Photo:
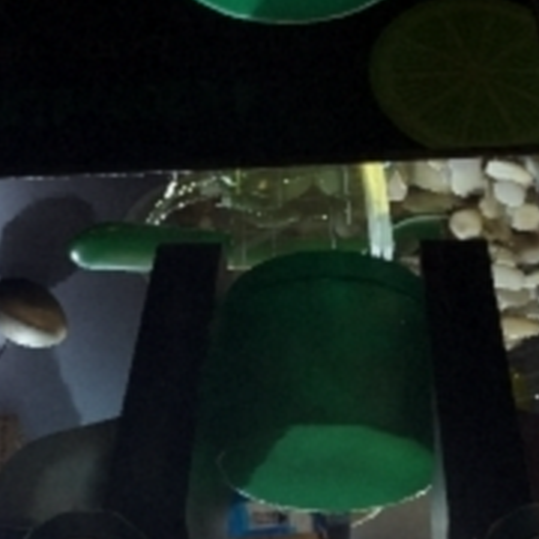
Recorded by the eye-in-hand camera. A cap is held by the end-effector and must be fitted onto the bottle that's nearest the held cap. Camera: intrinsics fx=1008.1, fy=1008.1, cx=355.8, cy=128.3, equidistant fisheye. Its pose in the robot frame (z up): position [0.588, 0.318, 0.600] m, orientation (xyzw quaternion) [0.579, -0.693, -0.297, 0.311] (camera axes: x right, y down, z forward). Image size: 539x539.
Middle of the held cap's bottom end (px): [331, 313]
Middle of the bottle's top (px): [311, 265]
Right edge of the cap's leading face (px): [439, 312]
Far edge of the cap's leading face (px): [334, 368]
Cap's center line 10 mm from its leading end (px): [329, 390]
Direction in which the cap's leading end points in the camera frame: [0.00, -0.72, 0.70]
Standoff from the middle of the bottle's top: 0.81 cm
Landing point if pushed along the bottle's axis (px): [326, 253]

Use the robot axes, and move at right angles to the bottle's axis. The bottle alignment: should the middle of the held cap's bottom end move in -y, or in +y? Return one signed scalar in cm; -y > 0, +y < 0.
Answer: -0.21

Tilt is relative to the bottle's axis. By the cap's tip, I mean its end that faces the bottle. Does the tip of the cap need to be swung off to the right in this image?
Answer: No.

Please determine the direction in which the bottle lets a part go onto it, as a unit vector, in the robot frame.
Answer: [0.00, 0.00, -1.00]

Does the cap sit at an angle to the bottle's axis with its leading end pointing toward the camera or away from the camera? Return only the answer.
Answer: Away

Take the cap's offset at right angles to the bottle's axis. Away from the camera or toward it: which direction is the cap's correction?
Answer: Away from the camera.

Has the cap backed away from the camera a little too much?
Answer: No

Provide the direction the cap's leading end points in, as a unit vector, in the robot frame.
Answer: [-0.10, -0.08, -0.99]
